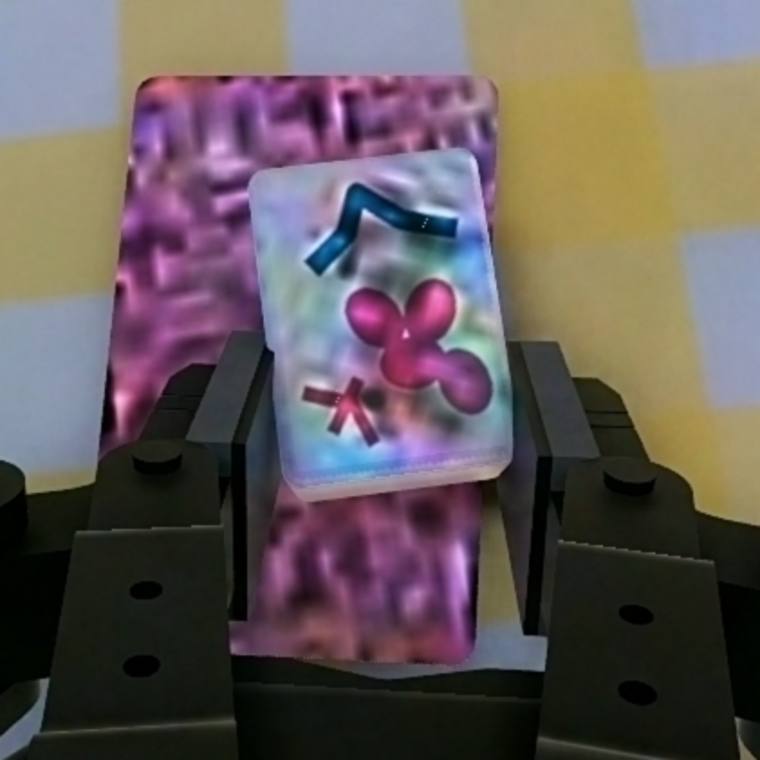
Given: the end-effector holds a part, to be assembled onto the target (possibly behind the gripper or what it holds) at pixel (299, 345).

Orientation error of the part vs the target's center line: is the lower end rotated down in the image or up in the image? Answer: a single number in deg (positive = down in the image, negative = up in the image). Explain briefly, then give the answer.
Lower end at (379, 344)
20 mm back along its center line: (379, 309)
If it were straight, that would be at (378, 310)
The difference has a component of 0.9 px up in the image
At about 7.58 px/mm, that's 0.9 / 7.58 = 0.1 mm
Its top leans asin(0.1 / 20) = 0° that way
So: 0

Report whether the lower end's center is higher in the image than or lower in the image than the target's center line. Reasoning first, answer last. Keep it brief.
Lower end at (379, 344), target at (299, 345)
Gap along the axis ≈ 3.5 mm
Pushed straight on, it lands at (379, 349)
Its miss has a component of 4.8 px down in the image
Scale that way ≈ 6.62 px/mm
Offset = 4.8 / 6.62 = 0.7 mm
So: Lower

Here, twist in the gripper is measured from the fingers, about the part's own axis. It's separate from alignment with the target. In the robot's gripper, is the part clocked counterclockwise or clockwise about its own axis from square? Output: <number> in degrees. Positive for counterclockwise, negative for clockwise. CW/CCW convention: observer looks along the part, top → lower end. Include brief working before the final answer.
Across its lower end, its midline runs from (274, 356) to (484, 332)
Square in the fingers, that would run from (274, 340) to (485, 348)
So it's rolled about 9° counterclockwise
So: 9

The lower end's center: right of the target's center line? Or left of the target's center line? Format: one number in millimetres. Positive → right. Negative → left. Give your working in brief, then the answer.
Lower end at (379, 344), target at (299, 345)
Gap along the axis ≈ 3.5 mm
Pushed straight on, it lands at (379, 349)
Its miss has a component of 80.1 px right
Scale that way ≈ 6.77 px/mm
Offset = 80.1 / 6.77 = 11.8 mm
So: 11.8

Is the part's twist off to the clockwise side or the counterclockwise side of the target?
counterclockwise

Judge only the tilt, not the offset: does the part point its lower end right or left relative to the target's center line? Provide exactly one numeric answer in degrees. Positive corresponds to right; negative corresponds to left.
0

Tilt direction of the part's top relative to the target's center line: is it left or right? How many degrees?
0°

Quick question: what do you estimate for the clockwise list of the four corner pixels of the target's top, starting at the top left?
(136, 66), (499, 75), (489, 672), (76, 646)

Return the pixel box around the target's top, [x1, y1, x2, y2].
[76, 66, 499, 672]

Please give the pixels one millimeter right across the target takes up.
6.7

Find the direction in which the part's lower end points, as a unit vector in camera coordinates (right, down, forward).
[0.06, 0.27, 0.96]

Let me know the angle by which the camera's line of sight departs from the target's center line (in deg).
13

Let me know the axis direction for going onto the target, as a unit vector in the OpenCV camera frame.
[0.06, 0.26, 0.96]

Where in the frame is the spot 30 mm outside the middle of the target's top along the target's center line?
(281, 293)
